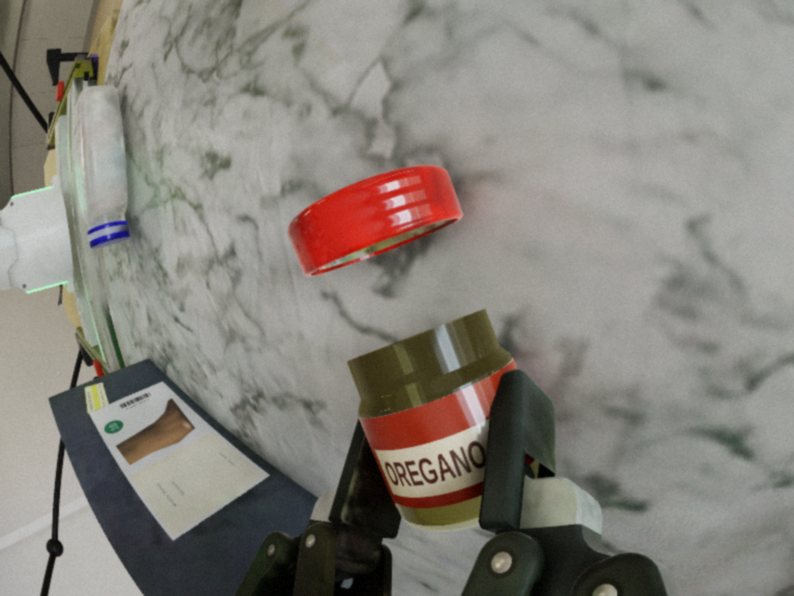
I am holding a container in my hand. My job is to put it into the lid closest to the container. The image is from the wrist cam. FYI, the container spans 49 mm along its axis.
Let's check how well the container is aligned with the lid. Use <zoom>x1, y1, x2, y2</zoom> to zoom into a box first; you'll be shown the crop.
<zoom>170, 160, 540, 530</zoom>
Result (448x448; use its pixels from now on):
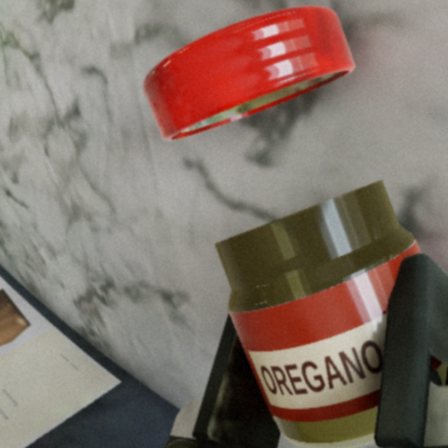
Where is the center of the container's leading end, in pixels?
(298, 212)
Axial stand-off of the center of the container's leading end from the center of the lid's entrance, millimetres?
25.1 mm
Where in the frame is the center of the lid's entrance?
(260, 104)
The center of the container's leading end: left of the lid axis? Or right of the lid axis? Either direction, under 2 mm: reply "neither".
neither
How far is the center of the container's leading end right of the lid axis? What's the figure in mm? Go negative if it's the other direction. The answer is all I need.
-0.5
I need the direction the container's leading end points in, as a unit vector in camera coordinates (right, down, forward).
[-0.35, -0.93, 0.13]
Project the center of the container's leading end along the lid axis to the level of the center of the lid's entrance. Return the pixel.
(258, 106)
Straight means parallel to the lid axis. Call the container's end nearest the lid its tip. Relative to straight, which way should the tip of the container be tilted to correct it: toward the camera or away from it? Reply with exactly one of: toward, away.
toward
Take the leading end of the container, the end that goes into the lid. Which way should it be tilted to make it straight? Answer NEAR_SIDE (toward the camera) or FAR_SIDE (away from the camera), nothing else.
NEAR_SIDE
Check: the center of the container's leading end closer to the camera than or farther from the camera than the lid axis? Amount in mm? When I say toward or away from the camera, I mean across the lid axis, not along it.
Hard to tell from this view: probably between 5.0 mm closer and 10.0 mm farther. A closer look or another angle would help.
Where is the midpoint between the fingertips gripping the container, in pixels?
(343, 292)
